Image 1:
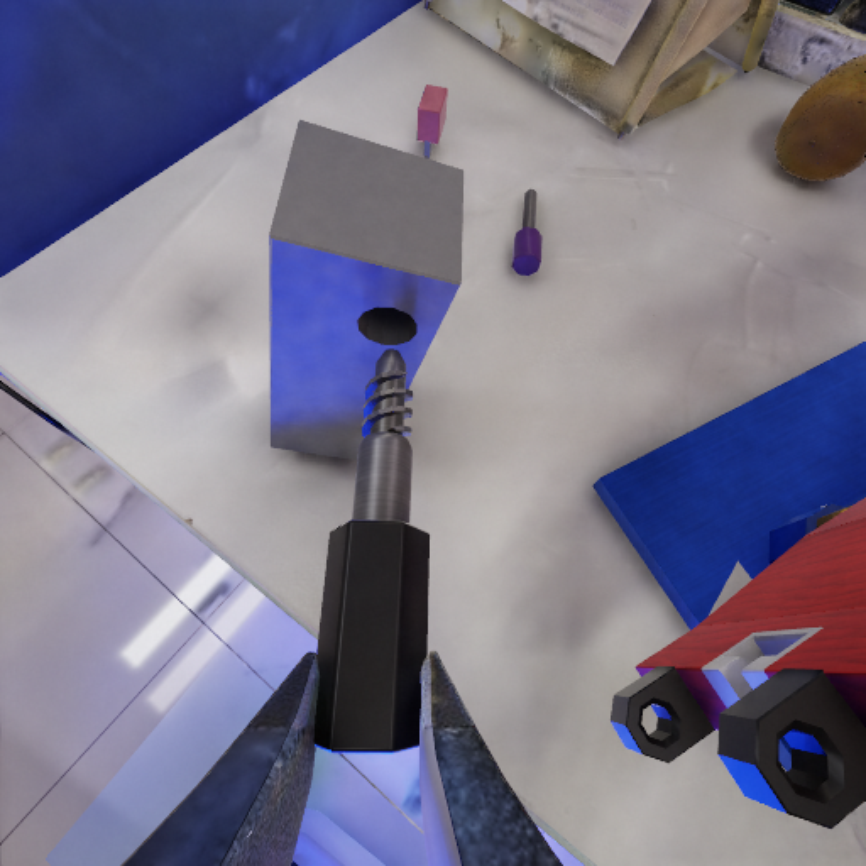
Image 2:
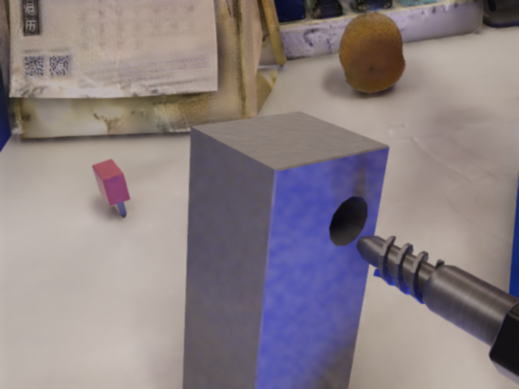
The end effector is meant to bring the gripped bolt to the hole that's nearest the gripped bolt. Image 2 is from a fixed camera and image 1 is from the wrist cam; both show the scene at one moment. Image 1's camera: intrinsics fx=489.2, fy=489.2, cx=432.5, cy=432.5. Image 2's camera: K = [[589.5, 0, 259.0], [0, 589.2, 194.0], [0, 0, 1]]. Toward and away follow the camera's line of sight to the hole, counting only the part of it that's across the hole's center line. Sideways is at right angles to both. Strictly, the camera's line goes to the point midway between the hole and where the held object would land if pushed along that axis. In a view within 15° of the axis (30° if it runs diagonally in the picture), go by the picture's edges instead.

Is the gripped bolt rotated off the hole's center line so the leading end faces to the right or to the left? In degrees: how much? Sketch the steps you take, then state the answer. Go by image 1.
Leading end at [391, 352]
50 mm back along its center line: [379, 542]
If it were straight, that would be at [373, 541]
The difference has a component of 5.8 px to the right
At about 4.57 px/mm, that's 5.8 / 4.57 = 1.3 mm
Its tail end leans asin(1.3 / 50) = 1° that way, so its leading end points to the left
=> left, 1 degree
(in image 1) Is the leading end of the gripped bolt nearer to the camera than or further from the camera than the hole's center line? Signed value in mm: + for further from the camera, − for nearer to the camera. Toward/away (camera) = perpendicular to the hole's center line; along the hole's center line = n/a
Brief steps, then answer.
Image 1: leading end at [391, 352], hole at [387, 327]
Image 2: leading end at [360, 242], hole at [349, 221]
Let g be the gap along the axis, d the offset away from image 1's camera, and s the offset to the right in image 1
s ≈ 1.8 mm
In image 1 it looks 6.3 mm out along the axis: 0.79 g + 0.61 d - 0.01 s = 6.3
In image 2 it looks 3.7 mm across the axis (down is positive): 0.77 d - 0.64 s = 3.7
Solving: g = 3.1 mm, d = 6.3 mm
=> 6.3
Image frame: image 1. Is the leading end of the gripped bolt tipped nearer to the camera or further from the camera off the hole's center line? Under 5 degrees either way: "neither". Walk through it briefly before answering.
If it were straight, the gripped bolt would be seen about 55° from end-on
It's seen about 56° from end-on
Its tail end leans 56 - 55 = 1° further from the camera, so its leading end points nearer to the camera
=> neither
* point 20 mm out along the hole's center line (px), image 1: [380, 395]
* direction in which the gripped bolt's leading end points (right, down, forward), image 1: [0.02, -0.91, 0.42]
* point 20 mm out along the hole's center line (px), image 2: [404, 251]
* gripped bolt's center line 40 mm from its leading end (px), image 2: [486, 312]
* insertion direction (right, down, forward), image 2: [-0.61, -0.35, 0.71]
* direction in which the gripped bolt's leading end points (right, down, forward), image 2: [-0.63, -0.36, 0.69]
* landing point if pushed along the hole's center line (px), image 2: [352, 238]
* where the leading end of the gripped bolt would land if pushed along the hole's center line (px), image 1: [392, 342]
